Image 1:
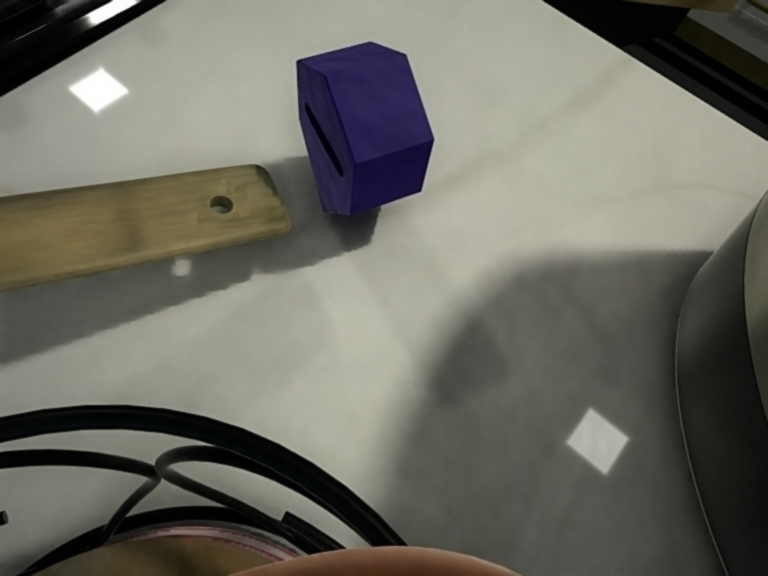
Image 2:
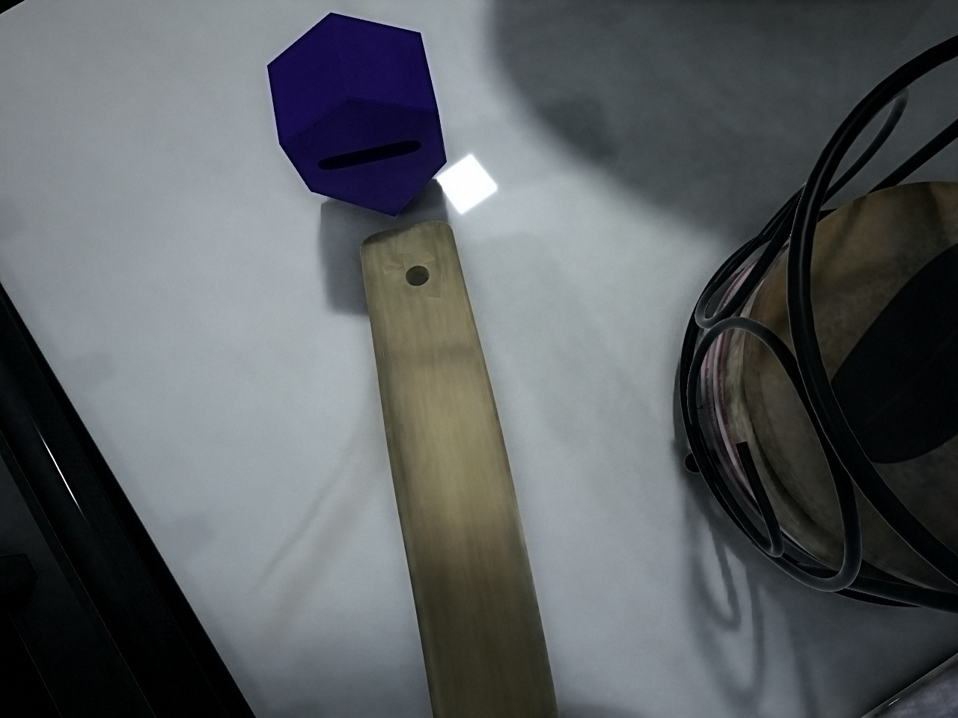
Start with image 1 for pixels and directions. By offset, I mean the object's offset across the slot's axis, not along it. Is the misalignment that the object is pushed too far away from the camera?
Yes
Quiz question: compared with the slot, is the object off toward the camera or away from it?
Away from it
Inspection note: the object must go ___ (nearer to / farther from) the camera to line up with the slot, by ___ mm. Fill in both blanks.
Nearer to, 9 mm
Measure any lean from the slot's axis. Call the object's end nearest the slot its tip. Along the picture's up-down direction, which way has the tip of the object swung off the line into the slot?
Downward
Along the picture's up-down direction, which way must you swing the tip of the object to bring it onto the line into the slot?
Upward
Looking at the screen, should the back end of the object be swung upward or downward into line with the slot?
downward
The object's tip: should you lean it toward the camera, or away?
toward
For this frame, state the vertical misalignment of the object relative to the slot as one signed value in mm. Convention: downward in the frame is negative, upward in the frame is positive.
-12 mm
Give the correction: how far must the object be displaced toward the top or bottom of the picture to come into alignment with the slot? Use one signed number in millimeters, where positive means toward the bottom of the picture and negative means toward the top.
-12 mm
